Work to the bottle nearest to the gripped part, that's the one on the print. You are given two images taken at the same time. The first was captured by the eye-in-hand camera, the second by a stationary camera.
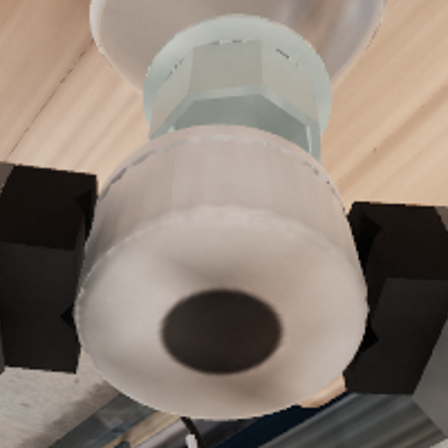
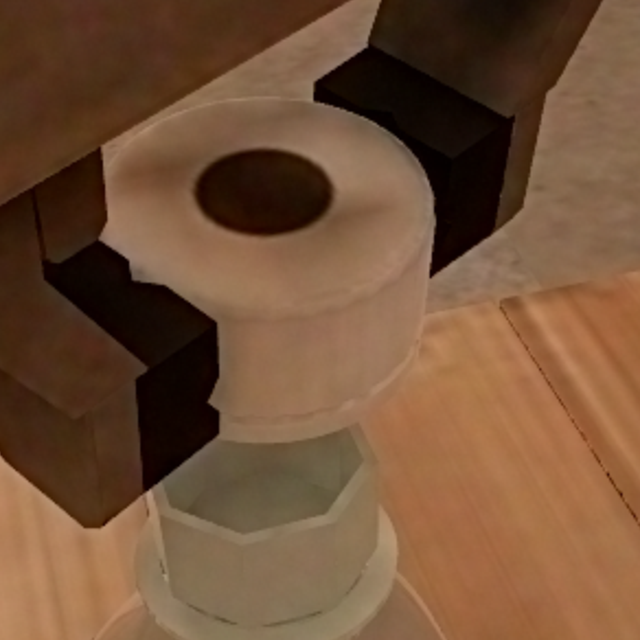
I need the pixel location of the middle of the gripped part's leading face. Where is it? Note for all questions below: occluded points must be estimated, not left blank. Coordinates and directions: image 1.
(219, 235)
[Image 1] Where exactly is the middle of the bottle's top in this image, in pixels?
(236, 161)
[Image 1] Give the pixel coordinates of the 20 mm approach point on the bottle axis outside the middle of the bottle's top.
(235, 259)
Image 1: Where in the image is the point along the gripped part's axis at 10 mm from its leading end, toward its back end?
(220, 288)
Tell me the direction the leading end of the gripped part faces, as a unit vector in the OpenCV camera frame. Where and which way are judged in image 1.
[-0.05, -0.49, 0.87]
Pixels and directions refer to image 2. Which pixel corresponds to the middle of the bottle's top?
(256, 455)
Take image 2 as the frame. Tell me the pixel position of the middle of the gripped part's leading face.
(263, 330)
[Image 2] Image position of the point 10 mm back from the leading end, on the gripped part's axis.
(263, 253)
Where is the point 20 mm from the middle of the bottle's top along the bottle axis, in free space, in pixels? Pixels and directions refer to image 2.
(243, 309)
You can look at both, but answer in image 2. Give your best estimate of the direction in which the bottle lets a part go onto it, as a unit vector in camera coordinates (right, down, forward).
[0.07, 0.70, 0.71]
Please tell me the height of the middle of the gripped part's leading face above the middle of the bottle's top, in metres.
0.016
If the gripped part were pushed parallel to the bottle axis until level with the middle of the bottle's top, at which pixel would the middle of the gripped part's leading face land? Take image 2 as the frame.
(272, 447)
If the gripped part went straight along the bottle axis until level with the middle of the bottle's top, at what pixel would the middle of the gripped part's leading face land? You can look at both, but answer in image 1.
(222, 157)
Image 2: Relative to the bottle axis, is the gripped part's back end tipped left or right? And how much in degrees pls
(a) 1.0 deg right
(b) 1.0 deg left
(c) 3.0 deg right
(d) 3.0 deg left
c
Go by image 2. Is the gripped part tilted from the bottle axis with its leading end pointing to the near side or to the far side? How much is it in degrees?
5.1 deg to the far side
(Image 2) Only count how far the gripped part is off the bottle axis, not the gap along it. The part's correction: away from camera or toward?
Toward the camera.
